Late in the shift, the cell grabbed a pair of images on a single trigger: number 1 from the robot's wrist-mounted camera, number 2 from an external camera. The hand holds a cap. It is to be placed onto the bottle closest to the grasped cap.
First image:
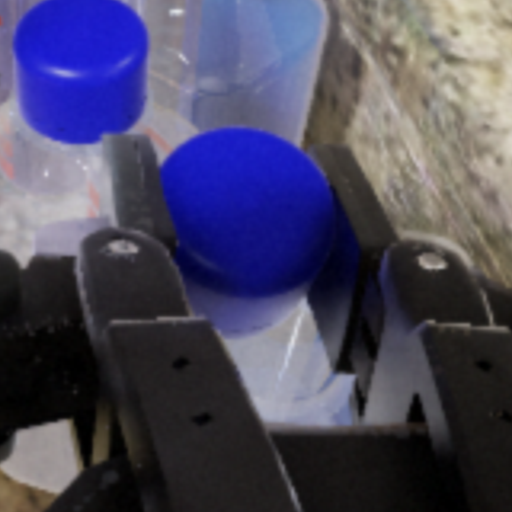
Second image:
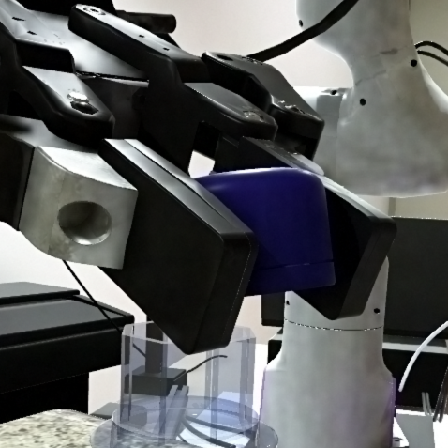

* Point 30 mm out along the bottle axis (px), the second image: (195, 154)
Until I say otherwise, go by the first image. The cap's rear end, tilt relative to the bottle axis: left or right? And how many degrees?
Right, 6°
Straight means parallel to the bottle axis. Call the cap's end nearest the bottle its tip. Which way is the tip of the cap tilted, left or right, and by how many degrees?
Left, 6 degrees
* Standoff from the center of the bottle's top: 6.3 mm
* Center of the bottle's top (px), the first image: (292, 294)
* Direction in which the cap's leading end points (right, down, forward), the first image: [-0.04, 0.46, 0.88]
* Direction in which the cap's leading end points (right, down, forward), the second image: [0.12, 0.99, 0.04]
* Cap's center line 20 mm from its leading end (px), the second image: (242, 182)
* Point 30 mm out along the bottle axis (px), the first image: (324, 181)
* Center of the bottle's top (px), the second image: (189, 330)
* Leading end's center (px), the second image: (255, 293)
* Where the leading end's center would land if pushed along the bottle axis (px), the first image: (220, 279)
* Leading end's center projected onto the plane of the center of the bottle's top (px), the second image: (253, 327)
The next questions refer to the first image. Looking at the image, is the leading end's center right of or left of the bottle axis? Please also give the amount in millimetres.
Left, 12.5 mm
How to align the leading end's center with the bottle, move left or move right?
Right
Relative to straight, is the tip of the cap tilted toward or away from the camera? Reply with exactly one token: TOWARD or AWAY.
AWAY
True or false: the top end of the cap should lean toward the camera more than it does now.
False
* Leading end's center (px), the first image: (225, 257)
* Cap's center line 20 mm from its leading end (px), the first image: (248, 200)
